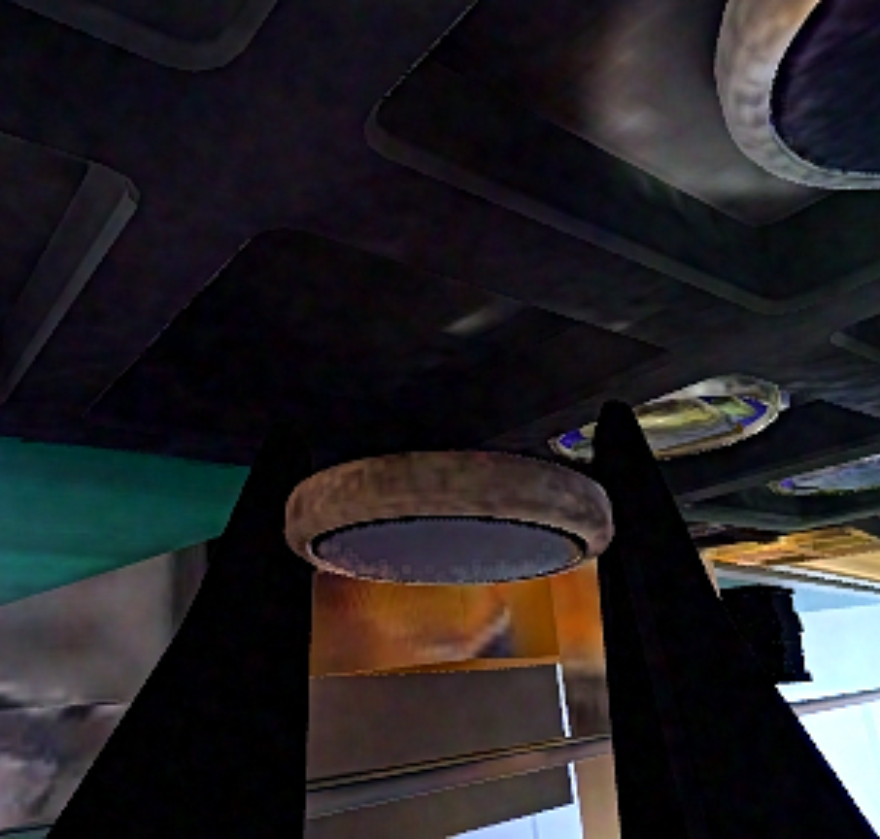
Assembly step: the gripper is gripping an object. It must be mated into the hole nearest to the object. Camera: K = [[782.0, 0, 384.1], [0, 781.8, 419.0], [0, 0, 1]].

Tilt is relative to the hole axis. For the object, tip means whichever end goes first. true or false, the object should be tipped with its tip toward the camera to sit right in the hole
true

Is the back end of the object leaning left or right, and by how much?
Left, 5°

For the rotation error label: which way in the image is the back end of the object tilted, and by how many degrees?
Left, 5°

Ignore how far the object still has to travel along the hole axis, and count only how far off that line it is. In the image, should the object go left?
Yes

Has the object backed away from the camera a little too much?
Yes
